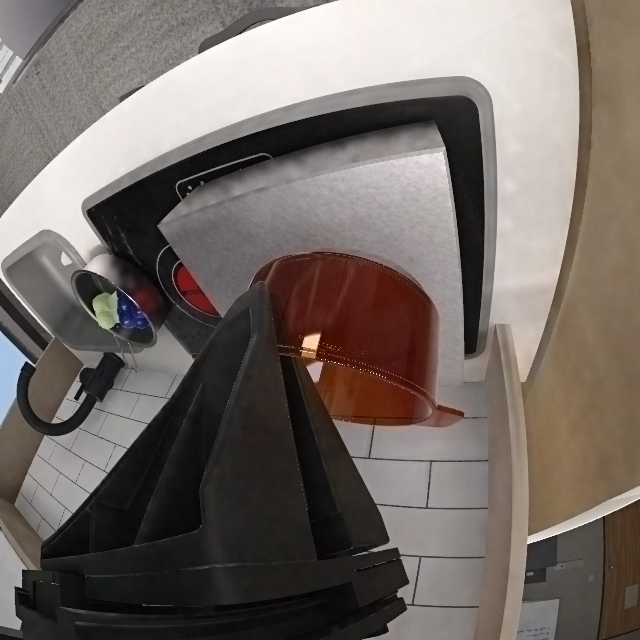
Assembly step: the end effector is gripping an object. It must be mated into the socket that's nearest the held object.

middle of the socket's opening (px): [346, 317]
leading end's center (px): [344, 310]
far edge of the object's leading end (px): [337, 345]
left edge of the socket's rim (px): [264, 300]
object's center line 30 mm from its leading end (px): [327, 377]
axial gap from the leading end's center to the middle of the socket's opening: 15 mm
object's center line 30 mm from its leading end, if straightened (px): [330, 369]
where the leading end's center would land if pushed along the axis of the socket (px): [349, 287]

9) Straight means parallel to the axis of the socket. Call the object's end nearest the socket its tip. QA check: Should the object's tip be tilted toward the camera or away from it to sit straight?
The tip should be tilted 14° away from the camera.

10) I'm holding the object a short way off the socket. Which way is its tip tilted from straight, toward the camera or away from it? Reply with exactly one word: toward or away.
toward

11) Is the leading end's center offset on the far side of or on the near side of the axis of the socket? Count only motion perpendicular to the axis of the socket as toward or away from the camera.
near side

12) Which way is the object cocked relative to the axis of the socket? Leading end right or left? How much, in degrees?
right, 1°
